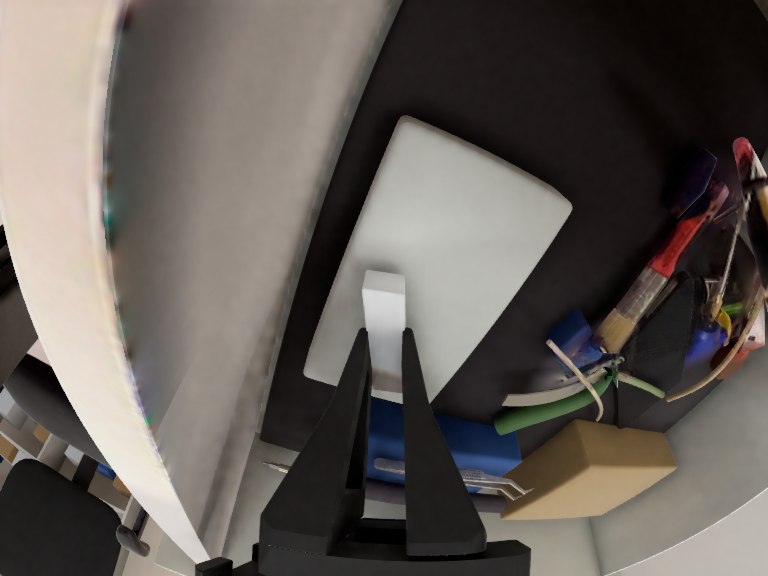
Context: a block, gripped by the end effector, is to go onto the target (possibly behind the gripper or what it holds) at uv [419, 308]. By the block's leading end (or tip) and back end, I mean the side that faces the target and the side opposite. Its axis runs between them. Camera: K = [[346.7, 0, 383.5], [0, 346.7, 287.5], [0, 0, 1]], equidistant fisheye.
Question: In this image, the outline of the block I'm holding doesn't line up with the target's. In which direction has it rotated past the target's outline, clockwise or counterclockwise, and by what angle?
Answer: Counterclockwise, 24°.

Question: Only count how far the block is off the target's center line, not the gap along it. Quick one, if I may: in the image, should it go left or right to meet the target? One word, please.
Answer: right

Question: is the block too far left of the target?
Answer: yes

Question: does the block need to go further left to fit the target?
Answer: no

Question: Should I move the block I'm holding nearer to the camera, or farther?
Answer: I should move it nearer.
